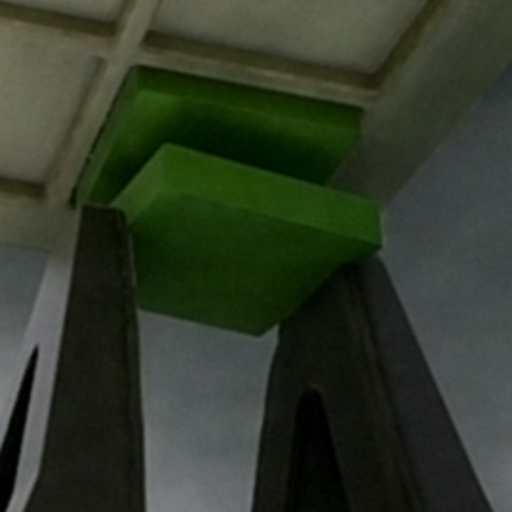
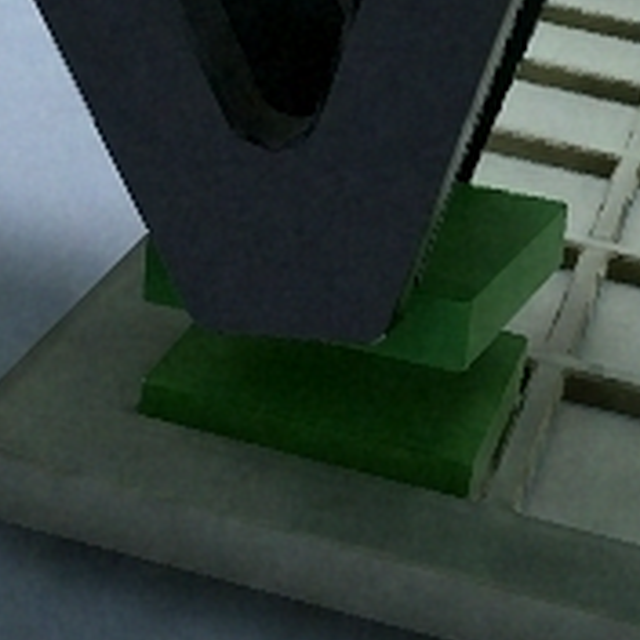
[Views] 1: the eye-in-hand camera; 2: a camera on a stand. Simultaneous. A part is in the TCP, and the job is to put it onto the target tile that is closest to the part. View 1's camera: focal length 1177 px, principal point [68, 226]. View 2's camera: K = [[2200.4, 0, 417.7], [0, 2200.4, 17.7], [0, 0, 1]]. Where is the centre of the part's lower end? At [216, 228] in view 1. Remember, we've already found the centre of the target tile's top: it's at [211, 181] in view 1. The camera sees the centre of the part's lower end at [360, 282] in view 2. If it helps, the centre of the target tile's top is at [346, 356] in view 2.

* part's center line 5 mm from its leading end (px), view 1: [217, 268]
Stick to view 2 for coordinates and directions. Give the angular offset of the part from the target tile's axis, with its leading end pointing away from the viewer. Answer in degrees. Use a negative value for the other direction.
-1
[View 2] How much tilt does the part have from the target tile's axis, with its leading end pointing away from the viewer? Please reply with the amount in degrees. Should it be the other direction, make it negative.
-1
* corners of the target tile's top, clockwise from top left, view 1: [138, 89], [366, 132], [272, 258], [73, 225]
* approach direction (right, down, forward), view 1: [0.02, -0.82, 0.57]
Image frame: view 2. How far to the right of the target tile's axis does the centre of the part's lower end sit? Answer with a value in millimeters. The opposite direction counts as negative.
0
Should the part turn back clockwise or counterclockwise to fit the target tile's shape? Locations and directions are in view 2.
counterclockwise
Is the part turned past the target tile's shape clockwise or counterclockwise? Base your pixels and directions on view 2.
clockwise
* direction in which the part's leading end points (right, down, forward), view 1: [0.05, -0.86, 0.50]
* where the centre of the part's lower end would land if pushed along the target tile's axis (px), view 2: [348, 358]
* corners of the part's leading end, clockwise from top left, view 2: [138, 301], [276, 205], [563, 265], [462, 375]
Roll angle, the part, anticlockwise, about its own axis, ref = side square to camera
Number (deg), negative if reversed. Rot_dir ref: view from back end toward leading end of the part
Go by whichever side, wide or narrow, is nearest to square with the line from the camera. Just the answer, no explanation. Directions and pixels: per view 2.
-20
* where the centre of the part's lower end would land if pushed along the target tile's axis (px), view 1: [213, 181]
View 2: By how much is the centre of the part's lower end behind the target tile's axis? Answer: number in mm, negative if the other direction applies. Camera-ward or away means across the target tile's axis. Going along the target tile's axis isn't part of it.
0
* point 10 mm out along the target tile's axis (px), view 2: [367, 237]
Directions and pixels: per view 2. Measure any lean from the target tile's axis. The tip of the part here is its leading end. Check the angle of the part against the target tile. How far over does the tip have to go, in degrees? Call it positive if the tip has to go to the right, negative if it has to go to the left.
-4°
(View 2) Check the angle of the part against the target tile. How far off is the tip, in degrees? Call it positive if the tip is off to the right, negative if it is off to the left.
+4°
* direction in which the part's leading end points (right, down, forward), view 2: [-0.09, 0.97, 0.24]
